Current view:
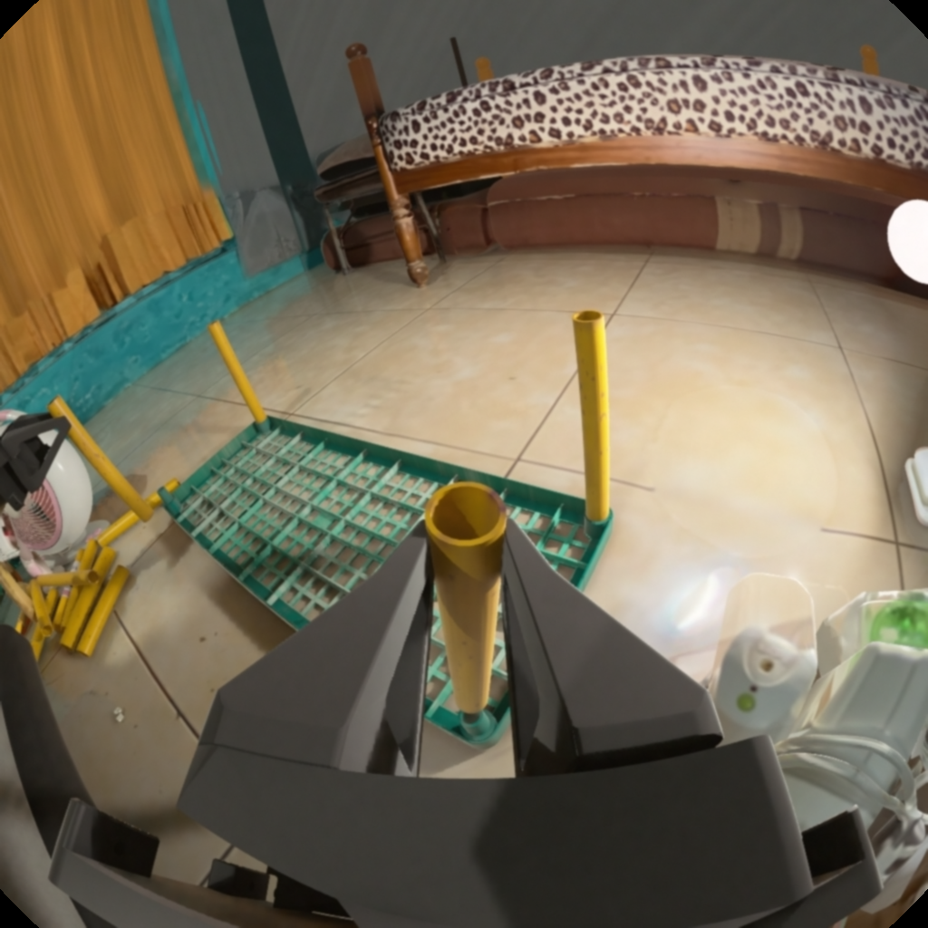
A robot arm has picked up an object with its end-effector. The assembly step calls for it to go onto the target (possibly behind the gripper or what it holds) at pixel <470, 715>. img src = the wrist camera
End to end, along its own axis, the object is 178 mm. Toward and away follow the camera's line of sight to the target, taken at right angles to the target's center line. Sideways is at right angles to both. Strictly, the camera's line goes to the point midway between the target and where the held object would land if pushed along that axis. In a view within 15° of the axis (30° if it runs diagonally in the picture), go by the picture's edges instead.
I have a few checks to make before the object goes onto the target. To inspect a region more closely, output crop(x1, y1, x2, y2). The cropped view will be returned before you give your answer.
crop(410, 620, 520, 730)
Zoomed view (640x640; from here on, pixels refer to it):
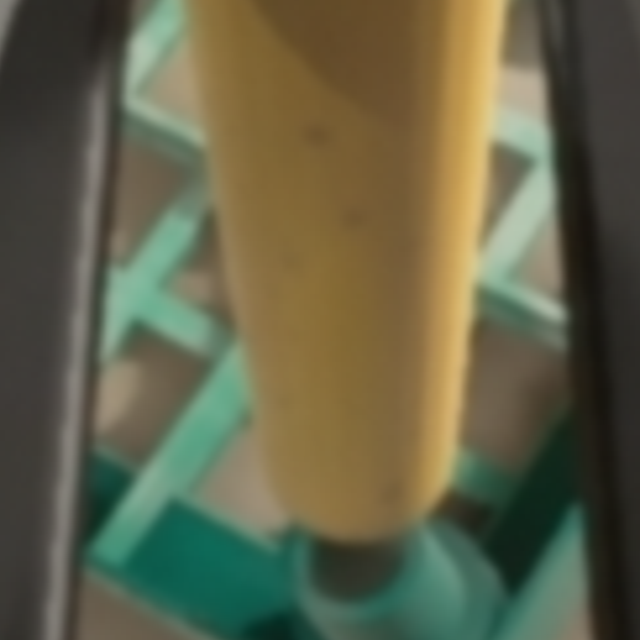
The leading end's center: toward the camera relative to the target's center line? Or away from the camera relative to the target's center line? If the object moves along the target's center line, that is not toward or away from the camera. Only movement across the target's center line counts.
away
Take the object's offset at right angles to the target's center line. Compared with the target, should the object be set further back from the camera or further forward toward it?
Further forward
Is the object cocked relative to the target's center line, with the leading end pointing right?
no
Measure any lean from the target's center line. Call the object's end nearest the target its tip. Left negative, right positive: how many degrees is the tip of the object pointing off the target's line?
-6.8°
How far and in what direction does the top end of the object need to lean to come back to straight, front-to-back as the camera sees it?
10.3° away from the camera
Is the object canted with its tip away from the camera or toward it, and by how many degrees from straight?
Tip away from the camera, 10.3°
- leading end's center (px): [356, 451]
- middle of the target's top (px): [351, 551]
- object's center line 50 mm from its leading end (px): [352, 313]
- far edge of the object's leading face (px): [305, 376]
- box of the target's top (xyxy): [278, 484, 424, 620]
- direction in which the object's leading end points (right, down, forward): [0.02, 0.71, 0.71]
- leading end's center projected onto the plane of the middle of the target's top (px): [378, 484]
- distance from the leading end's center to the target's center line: 8.1 mm
